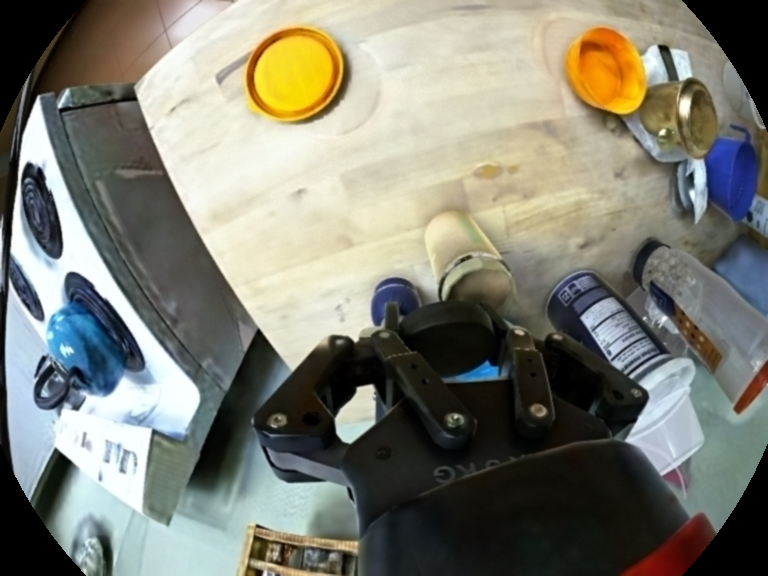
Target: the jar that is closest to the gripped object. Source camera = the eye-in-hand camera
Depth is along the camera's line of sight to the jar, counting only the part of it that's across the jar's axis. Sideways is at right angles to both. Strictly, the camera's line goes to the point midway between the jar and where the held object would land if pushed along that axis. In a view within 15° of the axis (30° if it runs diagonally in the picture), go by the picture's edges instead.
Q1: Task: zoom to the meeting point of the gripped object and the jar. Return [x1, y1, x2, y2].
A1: [290, 250, 550, 510]
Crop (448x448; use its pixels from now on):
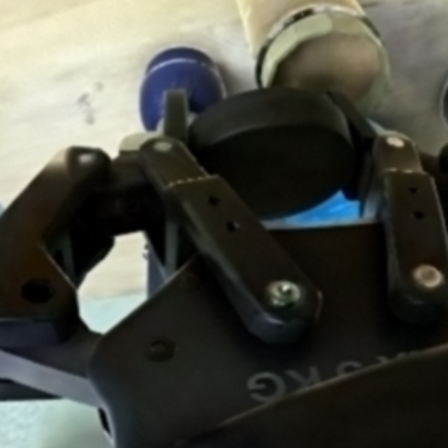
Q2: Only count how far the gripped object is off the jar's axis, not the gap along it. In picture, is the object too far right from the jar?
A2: No
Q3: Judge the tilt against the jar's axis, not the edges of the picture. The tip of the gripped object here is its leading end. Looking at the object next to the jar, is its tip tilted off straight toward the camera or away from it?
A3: Its tip is tilted off toward the camera.
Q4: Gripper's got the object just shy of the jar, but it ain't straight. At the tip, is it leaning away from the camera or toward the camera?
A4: Toward
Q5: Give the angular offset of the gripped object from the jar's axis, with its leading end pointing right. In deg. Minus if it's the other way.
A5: 3
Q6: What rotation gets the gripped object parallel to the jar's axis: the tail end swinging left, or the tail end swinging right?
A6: right
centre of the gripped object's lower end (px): (265, 144)
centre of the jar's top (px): (329, 85)
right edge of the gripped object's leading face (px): (346, 122)
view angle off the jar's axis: 39°
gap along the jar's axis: 20.8 mm
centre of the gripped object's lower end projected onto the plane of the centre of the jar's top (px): (257, 102)
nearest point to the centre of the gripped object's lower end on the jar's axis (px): (345, 125)
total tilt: 10°
